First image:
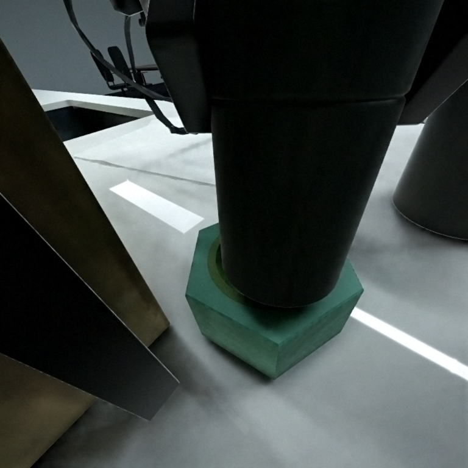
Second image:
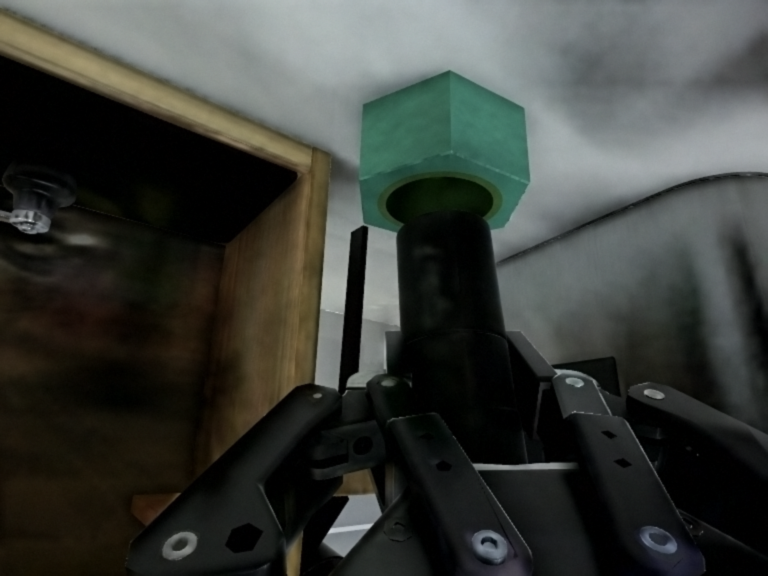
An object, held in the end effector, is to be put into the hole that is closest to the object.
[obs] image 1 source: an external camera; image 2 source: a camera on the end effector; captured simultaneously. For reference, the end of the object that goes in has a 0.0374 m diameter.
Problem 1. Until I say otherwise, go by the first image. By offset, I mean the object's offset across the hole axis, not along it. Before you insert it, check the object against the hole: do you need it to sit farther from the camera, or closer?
Farther
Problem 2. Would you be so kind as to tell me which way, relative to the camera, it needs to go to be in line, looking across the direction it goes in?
Away from the camera
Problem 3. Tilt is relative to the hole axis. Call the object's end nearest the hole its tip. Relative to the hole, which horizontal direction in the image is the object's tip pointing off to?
Left
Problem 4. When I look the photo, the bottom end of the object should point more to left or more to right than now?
right
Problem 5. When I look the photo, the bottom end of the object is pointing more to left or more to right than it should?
left
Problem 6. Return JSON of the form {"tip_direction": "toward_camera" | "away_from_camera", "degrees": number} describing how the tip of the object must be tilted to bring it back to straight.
{"tip_direction": "away_from_camera", "degrees": 7}
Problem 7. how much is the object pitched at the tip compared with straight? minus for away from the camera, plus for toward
+7°
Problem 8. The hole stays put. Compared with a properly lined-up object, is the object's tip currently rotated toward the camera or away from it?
The tip is rotated 7° toward the camera.
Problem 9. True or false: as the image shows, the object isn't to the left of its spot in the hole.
True
